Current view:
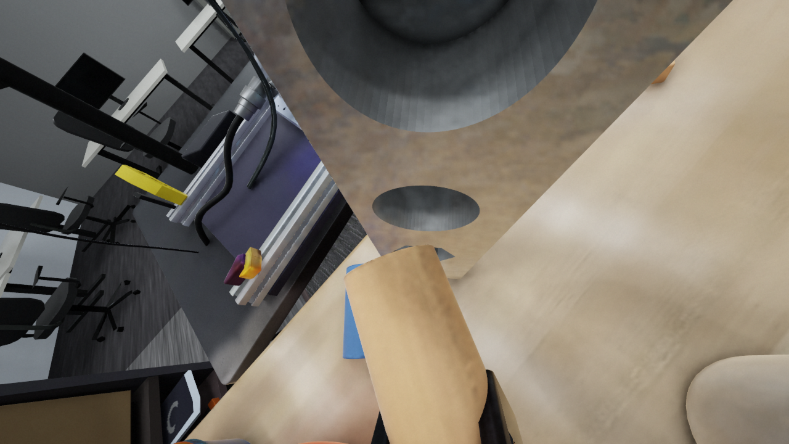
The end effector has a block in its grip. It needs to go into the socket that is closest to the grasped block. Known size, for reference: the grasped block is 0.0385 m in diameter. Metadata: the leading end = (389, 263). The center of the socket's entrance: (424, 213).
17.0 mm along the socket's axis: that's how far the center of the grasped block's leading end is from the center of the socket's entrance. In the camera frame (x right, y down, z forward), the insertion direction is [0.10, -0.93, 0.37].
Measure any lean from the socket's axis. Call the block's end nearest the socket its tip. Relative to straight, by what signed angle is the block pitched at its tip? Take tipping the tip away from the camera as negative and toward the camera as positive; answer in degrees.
+3°
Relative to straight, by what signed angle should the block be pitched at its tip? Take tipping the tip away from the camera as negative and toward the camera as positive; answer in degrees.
-3°
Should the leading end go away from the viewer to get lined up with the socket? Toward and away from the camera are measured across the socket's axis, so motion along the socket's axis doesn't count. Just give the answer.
No
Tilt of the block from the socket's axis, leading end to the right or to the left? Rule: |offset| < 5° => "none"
Left
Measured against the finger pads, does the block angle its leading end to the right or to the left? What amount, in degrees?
Left, 1°
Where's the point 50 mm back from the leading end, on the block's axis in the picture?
(438, 403)
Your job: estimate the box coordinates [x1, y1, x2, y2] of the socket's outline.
[372, 185, 479, 231]
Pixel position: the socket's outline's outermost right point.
(478, 217)
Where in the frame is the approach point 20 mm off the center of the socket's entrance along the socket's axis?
(421, 266)
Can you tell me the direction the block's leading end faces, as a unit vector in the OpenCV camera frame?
[-0.34, -0.89, 0.32]
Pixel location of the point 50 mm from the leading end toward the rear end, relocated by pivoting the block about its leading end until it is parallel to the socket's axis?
(373, 415)
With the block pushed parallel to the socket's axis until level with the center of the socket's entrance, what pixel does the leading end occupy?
(393, 223)
